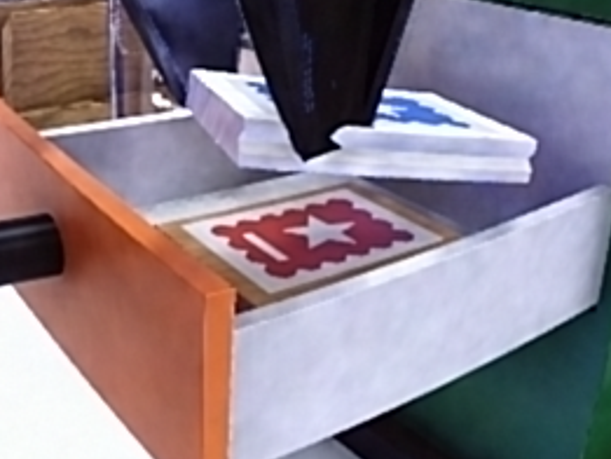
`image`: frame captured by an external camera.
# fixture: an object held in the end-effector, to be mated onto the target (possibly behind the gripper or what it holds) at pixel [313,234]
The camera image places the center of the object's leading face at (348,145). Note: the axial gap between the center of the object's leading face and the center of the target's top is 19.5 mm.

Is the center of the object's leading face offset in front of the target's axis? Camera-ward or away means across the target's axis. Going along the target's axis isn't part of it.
yes
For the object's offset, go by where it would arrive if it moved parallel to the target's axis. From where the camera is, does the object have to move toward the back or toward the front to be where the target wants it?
back
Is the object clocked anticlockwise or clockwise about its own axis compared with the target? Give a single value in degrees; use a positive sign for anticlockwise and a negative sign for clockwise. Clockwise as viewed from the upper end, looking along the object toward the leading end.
-17
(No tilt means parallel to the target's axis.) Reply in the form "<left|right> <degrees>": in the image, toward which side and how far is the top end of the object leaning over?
right 6
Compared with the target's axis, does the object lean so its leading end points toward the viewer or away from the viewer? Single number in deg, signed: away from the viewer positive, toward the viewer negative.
-7
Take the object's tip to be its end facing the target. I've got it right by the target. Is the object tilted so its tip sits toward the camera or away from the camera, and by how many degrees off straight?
Tip toward the camera, 7°
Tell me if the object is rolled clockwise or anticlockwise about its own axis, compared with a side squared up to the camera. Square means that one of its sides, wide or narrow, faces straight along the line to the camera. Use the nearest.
anticlockwise
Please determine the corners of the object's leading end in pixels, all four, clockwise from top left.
(184,108), (426,129), (529,183), (237,167)
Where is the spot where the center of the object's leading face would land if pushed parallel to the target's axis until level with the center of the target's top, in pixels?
(339,267)
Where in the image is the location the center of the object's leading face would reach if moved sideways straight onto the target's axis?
(320,120)
